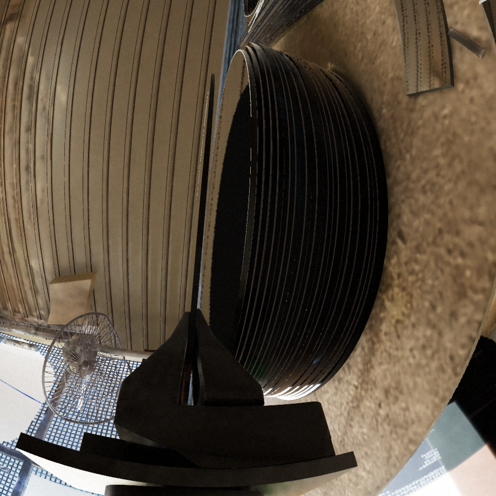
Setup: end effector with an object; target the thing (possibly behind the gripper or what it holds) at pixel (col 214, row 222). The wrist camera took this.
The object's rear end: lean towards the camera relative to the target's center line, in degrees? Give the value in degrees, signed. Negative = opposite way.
0
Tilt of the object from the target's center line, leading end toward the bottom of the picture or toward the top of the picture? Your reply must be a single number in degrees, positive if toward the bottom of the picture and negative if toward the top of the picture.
0
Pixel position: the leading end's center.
(195, 247)
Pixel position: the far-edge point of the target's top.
(205, 226)
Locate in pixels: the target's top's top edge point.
(225, 79)
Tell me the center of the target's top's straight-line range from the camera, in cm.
25.9 cm
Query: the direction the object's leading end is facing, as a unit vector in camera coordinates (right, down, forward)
[0.99, 0.09, 0.06]
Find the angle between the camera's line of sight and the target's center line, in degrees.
85
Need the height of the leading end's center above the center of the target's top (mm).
15.3
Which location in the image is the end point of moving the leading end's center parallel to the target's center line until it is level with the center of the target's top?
(211, 248)
